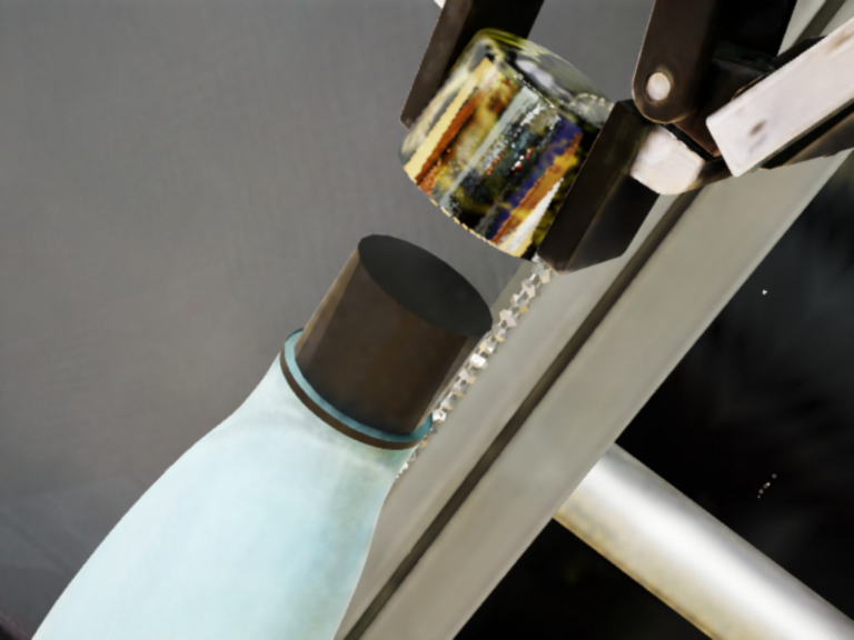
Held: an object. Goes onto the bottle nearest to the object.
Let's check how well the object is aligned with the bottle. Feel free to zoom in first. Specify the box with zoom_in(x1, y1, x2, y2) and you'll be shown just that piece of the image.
zoom_in(280, 20, 710, 450)
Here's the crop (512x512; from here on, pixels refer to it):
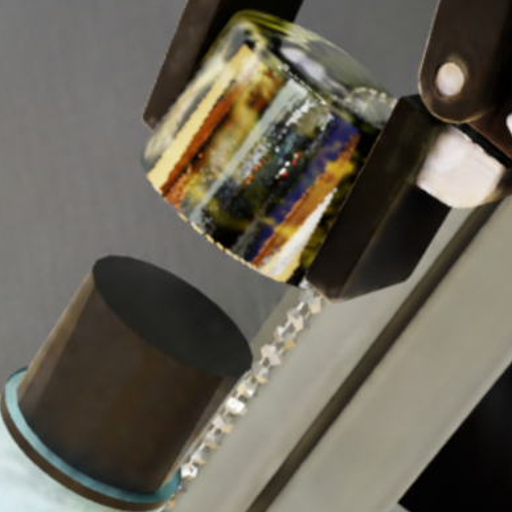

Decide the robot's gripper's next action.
Tilt the object's tail end 3.2° left, pivoting on its bottom. Move the object 1 mm right. Then guide it straight on.
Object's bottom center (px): [232, 216]
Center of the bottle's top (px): [174, 313]
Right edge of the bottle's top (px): [253, 366]
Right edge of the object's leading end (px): [322, 284]
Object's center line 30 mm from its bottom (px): [338, 75]
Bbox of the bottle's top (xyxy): [92, 254, 254, 375]
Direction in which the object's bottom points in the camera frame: [-0.56, 0.73, 0.38]
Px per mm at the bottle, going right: 5.6
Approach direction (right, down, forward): [-0.51, 0.76, 0.41]
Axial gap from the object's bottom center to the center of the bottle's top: 21 mm
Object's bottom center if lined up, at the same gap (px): [236, 220]
